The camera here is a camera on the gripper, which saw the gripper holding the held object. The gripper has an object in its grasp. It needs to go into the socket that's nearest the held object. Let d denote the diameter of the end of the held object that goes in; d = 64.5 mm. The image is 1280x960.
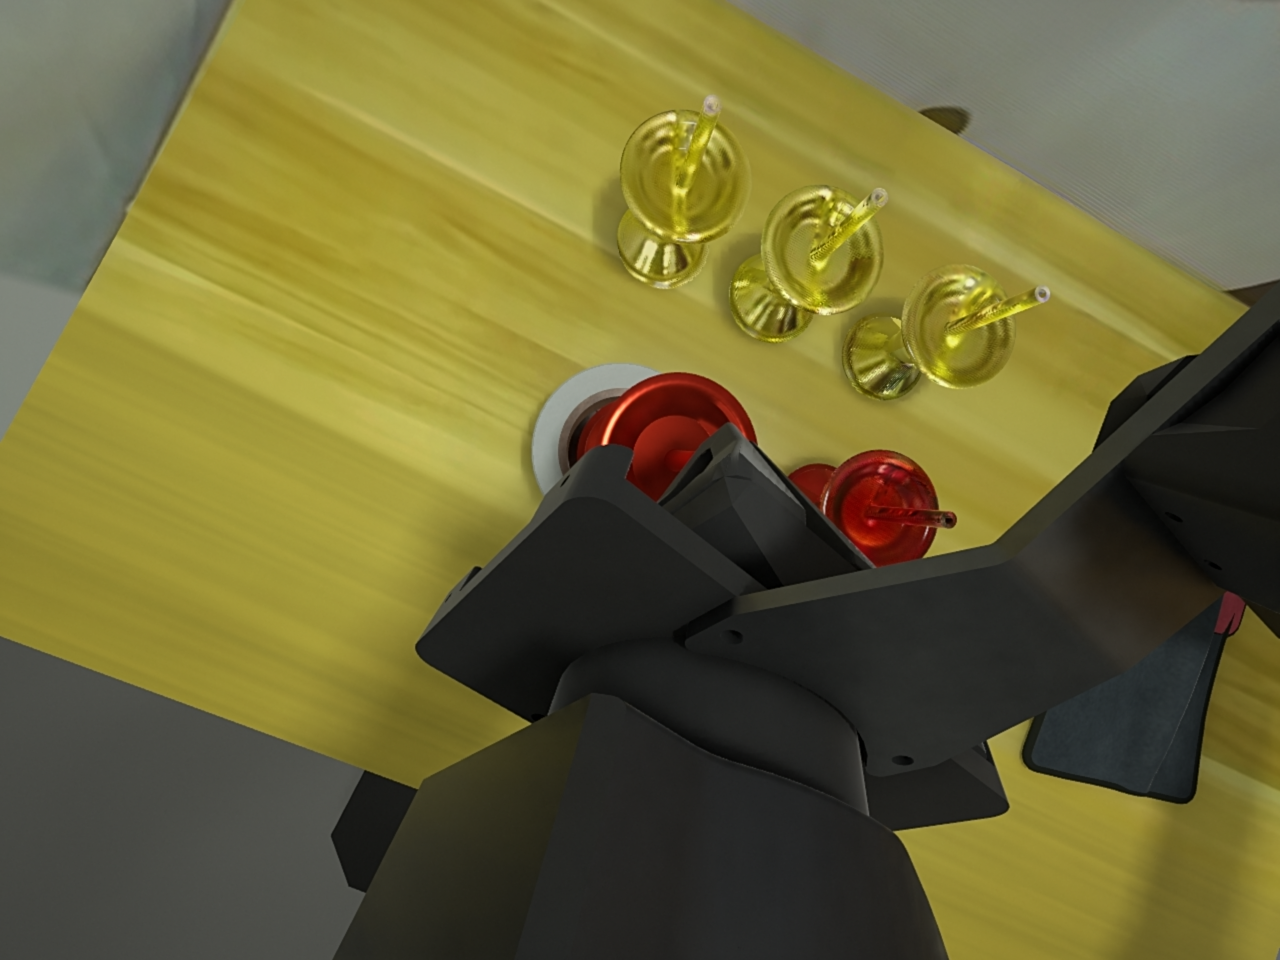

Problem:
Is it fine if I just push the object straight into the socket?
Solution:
Not yet. Tilt the object's rear end 9 degrees left and 4 degrees up in the image, pivoting on its leading end. Move the object 5.2 mm left and 3.1 mm up in the image. Then push it straight in.
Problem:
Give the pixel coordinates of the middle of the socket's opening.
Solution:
(622, 451)
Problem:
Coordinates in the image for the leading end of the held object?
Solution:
(633, 456)
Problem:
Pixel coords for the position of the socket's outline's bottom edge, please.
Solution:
(622, 507)
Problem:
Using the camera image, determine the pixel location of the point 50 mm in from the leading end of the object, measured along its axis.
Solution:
(661, 459)
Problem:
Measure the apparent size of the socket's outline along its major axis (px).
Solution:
112 px
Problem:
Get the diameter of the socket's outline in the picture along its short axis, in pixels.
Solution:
110 px
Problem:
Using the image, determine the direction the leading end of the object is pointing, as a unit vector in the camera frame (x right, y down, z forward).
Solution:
[-0.27, -0.07, 0.96]
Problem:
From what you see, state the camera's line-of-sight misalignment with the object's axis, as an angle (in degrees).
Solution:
15 degrees
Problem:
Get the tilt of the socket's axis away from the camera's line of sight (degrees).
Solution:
6 degrees
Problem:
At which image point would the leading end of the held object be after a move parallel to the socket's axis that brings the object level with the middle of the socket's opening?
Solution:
(631, 457)
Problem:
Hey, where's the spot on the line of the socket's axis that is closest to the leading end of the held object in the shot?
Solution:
(624, 450)
